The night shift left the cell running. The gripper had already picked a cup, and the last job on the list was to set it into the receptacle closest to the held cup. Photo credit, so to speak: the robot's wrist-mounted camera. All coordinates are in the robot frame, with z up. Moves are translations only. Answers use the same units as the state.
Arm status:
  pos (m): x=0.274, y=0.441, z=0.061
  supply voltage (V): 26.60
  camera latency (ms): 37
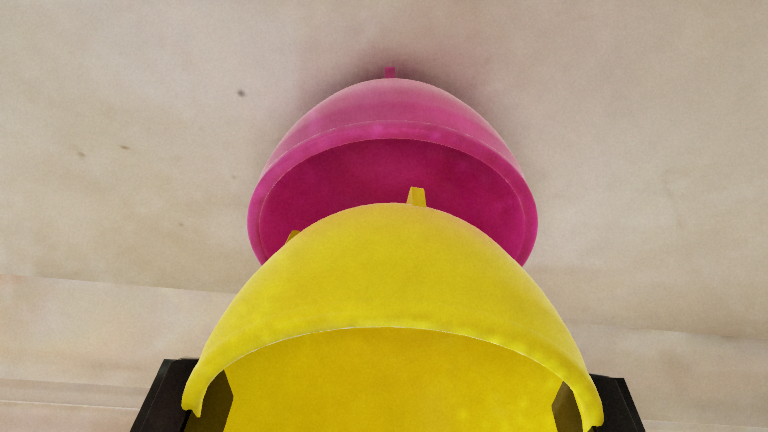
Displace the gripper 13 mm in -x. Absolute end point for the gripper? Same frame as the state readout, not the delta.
x=0.261, y=0.441, z=0.061
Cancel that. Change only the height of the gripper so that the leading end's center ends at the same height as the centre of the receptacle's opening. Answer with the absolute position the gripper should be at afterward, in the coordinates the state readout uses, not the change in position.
x=0.274, y=0.441, z=0.056
